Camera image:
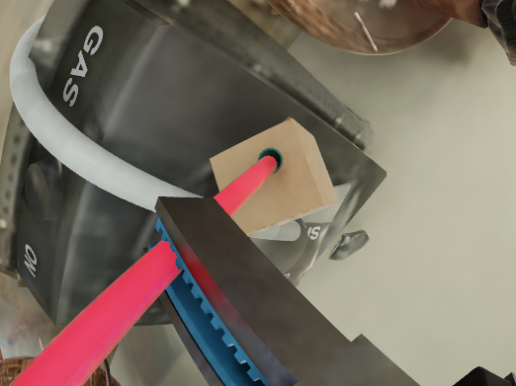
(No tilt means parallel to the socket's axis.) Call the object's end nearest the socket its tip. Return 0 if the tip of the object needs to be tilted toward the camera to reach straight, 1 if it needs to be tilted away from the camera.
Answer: 0

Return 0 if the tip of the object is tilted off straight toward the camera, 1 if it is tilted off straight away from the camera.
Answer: 1

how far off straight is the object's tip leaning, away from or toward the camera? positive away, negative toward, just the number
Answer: +13°

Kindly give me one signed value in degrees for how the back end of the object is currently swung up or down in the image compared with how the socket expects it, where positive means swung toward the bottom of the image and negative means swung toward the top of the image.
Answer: +15°

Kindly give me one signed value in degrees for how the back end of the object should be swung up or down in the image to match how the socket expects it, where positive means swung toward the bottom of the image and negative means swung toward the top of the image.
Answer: -15°

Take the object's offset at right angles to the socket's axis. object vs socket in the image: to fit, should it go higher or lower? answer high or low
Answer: high

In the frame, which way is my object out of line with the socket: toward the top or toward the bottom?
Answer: bottom

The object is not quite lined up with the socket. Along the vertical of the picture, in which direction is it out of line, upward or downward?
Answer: Downward

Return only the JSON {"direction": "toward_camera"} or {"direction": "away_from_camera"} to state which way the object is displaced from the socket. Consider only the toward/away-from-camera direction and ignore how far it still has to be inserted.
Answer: {"direction": "toward_camera"}
